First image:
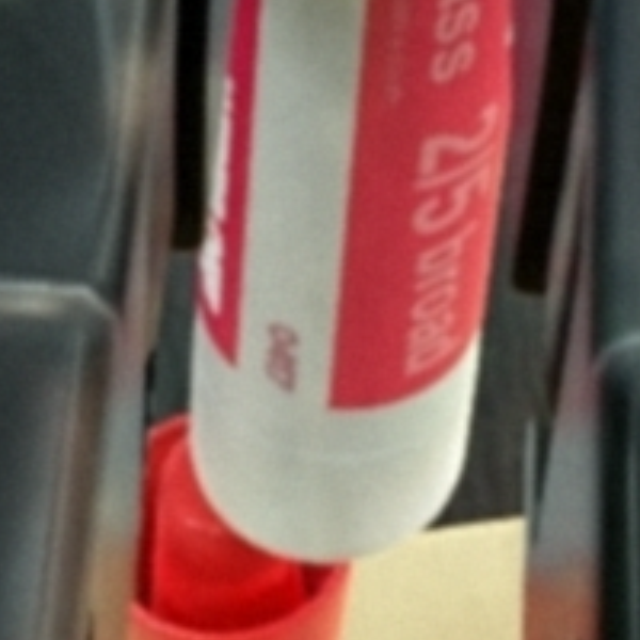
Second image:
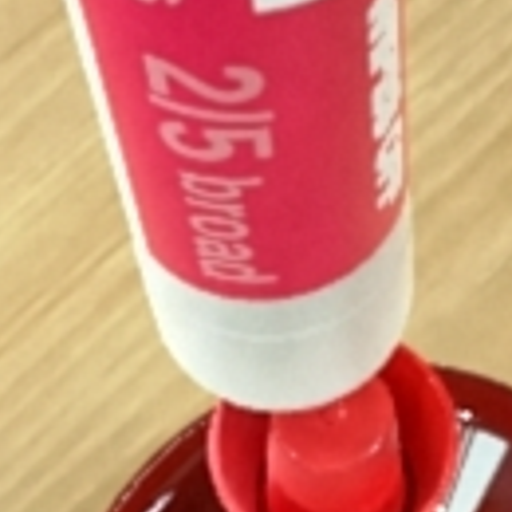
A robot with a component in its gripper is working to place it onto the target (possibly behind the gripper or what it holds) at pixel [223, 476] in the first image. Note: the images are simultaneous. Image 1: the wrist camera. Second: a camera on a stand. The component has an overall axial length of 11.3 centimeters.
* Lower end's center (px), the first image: (326, 448)
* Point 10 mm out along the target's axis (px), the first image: (219, 389)
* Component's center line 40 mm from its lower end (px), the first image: (363, 55)
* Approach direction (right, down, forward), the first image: [-0.04, 0.73, 0.68]
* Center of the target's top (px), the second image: (333, 413)
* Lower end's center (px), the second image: (284, 296)
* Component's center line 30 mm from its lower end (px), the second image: (247, 59)
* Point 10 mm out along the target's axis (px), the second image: (330, 363)
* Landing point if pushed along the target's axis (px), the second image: (288, 329)
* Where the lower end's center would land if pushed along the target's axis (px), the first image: (326, 502)
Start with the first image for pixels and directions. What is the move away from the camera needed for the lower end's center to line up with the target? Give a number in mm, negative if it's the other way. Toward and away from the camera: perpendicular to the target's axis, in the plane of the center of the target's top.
2.3
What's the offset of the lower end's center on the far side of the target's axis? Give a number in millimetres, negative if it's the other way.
-2.3
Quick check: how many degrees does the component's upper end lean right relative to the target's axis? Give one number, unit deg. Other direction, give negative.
3
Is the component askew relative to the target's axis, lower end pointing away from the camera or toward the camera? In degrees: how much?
Away, 1 degree
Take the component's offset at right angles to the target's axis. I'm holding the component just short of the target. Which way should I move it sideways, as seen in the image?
Left.
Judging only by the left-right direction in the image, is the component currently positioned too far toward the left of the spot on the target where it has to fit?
No
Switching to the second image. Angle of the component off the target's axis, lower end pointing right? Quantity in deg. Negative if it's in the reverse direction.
1
